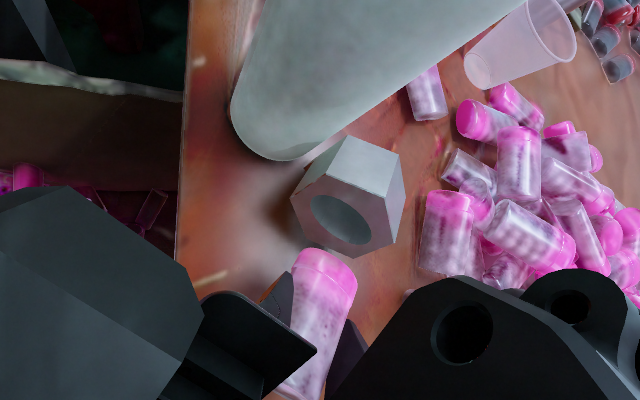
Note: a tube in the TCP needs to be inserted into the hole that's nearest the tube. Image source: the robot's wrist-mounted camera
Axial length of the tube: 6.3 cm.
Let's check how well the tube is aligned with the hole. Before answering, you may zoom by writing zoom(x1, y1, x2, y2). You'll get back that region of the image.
zoom(140, 70, 470, 400)
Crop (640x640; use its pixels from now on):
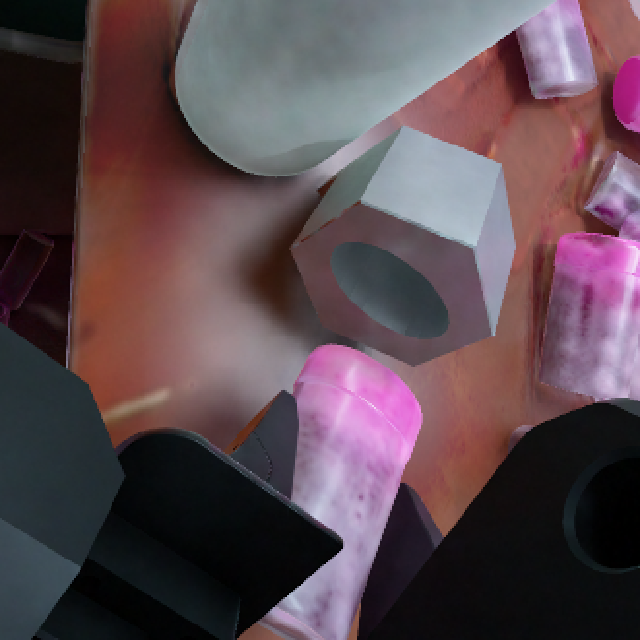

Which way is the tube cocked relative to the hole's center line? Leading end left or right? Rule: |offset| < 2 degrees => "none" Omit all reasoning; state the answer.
none

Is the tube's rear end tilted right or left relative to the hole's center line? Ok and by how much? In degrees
left, 0.2 degrees

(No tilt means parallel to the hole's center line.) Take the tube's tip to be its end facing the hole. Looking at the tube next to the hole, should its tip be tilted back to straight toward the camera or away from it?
Its tip should be tilted back away from the camera.

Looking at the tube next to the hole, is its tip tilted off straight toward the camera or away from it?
Its tip is tilted off toward the camera.

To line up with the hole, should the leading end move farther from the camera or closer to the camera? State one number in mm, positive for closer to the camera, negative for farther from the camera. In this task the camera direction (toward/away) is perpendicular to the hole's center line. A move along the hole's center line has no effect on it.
14.3

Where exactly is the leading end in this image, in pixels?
(370, 378)

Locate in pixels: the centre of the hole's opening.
(389, 292)

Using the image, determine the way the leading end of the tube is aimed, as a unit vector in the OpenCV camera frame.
[0.35, -0.65, 0.67]

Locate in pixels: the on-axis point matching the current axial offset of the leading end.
(367, 342)

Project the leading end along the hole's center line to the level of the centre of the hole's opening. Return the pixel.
(391, 328)

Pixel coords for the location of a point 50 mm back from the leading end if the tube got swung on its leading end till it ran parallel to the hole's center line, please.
(298, 553)
